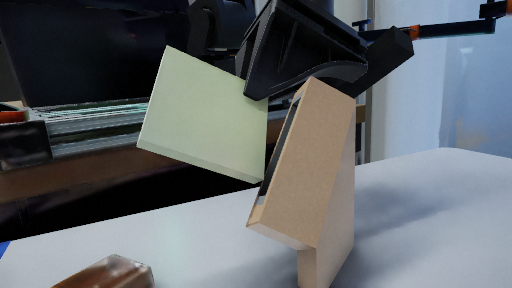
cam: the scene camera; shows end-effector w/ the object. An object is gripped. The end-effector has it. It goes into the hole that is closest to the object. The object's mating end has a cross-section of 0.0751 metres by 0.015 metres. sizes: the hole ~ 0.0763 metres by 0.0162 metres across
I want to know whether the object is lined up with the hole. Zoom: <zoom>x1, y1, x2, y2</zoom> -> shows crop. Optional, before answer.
<zoom>110, 50, 330, 270</zoom>
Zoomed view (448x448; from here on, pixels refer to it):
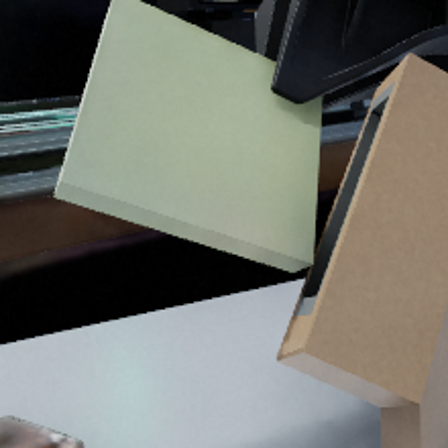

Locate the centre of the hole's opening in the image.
(347, 193)

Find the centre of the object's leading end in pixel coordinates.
(309, 173)

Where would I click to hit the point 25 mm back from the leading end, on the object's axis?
(243, 151)

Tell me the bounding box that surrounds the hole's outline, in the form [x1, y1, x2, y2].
[302, 95, 388, 298]

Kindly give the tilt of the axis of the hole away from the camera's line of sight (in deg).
77

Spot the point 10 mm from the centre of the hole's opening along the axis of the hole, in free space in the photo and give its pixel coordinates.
(319, 179)

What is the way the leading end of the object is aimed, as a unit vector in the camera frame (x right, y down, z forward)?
[0.89, 0.28, 0.36]

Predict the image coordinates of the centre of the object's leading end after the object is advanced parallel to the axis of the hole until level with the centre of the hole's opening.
(337, 187)

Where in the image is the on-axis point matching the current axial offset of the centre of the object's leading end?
(316, 177)

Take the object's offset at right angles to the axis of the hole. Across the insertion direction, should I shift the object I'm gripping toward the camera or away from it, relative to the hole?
I should shift it toward the camera.

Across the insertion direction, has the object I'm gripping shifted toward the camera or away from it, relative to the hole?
It has shifted away from the camera.

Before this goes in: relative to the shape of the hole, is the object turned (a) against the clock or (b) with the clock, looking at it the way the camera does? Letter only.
a

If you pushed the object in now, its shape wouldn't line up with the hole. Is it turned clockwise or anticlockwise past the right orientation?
It's turned anticlockwise past it.

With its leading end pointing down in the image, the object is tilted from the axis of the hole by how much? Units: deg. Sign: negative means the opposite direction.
-8

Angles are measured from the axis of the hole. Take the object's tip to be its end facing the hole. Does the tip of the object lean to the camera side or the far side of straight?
It leans to the far side, by 13°.

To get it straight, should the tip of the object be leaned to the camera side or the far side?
Lean it 13° to the camera side.

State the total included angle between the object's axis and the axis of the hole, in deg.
15
